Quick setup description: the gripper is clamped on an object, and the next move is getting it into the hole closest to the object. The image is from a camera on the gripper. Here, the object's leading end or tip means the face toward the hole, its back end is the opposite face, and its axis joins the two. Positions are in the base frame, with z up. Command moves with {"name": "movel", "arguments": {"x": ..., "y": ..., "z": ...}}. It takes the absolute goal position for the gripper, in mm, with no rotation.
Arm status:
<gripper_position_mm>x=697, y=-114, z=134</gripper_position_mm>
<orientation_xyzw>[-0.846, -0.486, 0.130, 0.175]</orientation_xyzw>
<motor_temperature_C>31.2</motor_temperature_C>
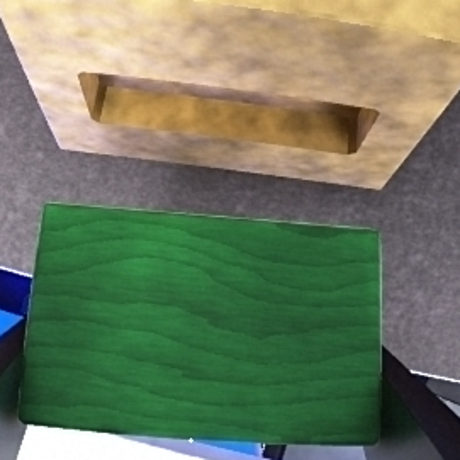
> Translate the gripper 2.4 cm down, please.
{"name": "movel", "arguments": {"x": 697, "y": -114, "z": 110}}
